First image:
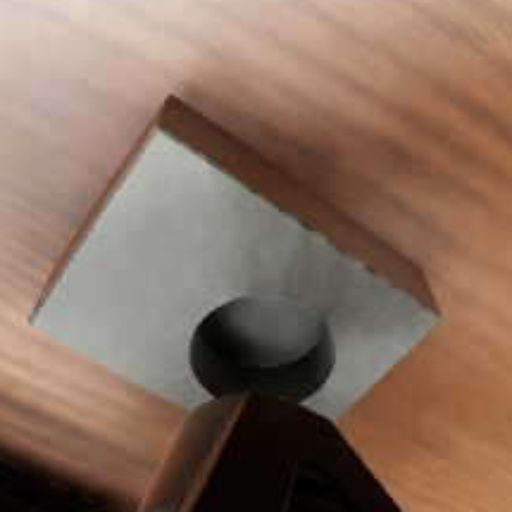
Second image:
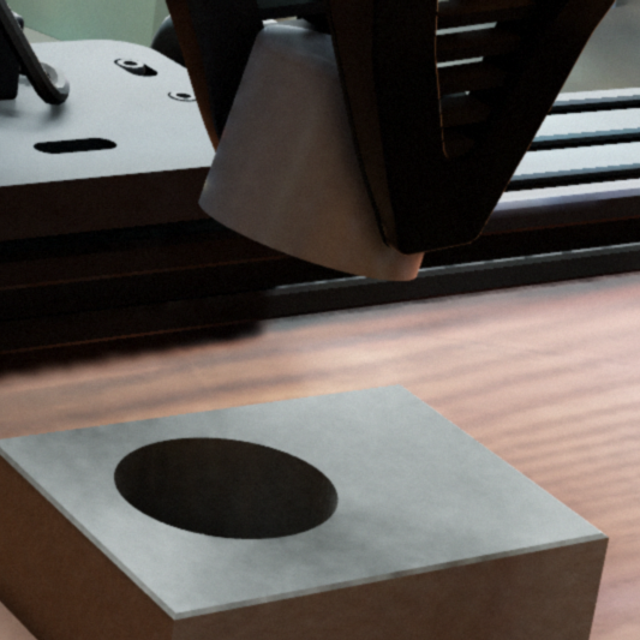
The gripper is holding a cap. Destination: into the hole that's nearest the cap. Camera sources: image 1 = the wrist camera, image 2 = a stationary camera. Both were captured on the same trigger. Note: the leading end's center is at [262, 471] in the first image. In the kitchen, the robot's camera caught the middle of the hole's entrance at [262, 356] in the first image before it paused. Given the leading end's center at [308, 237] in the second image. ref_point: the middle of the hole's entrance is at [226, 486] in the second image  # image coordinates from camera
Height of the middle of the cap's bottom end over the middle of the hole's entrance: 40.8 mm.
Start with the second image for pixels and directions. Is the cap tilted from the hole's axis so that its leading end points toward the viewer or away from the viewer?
Toward
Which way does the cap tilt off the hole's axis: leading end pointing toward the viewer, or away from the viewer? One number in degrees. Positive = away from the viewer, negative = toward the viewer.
-9
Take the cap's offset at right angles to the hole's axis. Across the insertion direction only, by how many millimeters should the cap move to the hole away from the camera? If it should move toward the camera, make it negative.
+2 mm
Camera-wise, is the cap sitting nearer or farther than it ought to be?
nearer
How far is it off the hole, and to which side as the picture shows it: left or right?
7 mm to the right
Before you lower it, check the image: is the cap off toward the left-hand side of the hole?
No
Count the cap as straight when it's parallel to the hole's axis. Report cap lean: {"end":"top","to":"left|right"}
{"end":"top","to":"right"}
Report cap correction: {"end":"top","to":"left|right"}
{"end":"top","to":"left"}
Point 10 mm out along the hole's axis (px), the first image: [263, 385]
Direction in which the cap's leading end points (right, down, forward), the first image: [0.20, -0.41, 0.89]
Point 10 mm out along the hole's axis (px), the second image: [235, 424]
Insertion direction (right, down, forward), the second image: [-0.16, 0.91, 0.37]
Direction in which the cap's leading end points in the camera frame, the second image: [-0.33, 0.92, 0.20]
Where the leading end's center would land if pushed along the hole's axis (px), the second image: [271, 497]
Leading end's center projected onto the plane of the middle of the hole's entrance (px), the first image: [259, 331]
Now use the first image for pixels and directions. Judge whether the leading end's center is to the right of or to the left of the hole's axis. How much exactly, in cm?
Left, 0.1 cm
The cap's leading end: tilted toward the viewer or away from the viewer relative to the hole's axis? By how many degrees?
Away, 8°
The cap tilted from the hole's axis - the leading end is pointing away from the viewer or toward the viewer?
Away
